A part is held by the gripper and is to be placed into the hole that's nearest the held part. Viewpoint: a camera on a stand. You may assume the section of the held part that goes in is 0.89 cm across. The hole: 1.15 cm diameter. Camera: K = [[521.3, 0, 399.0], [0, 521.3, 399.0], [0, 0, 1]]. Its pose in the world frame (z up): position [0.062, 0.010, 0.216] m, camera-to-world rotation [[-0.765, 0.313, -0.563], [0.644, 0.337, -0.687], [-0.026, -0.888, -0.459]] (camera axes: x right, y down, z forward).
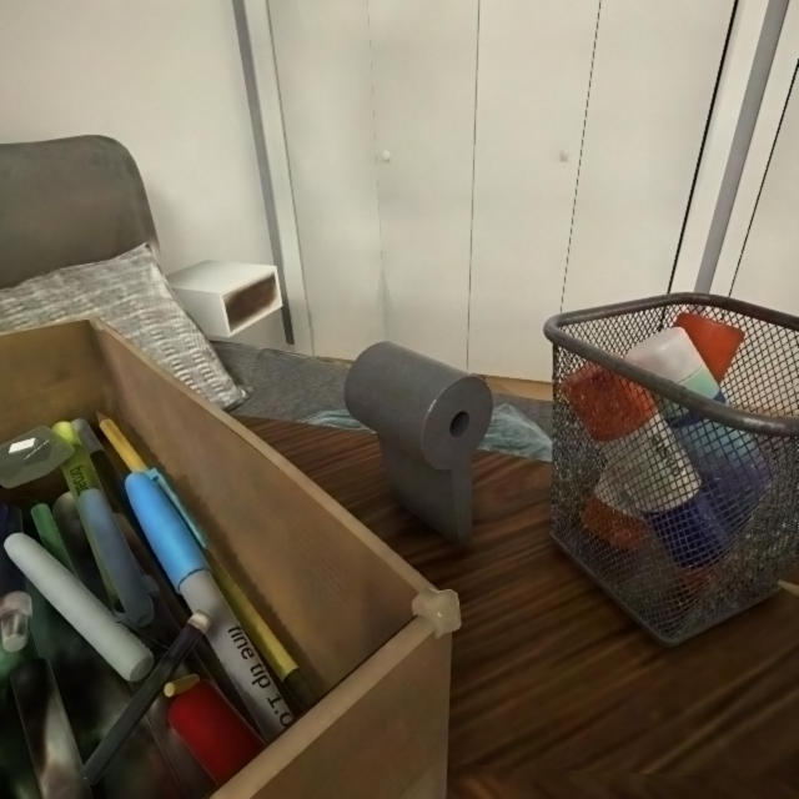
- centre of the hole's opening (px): [459, 424]
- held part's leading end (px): [777, 581]
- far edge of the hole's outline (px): [466, 427]
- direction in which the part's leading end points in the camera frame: [-0.77, -0.38, 0.51]
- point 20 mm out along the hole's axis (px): [497, 443]
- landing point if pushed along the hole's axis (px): [457, 419]
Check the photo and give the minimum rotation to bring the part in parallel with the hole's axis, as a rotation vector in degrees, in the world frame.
[7, 0, -11]
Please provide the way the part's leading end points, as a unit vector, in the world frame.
[0.18, -0.98, 0.12]
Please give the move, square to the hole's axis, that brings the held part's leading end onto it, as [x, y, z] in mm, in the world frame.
[-1.3, 0.0, -2.6]
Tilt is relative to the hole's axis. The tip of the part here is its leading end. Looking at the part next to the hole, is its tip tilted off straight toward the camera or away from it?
Its tip is tilted off toward the camera.
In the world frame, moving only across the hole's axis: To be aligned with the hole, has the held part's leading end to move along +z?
no
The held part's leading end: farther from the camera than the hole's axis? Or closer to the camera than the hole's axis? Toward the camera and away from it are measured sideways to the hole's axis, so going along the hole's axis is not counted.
closer
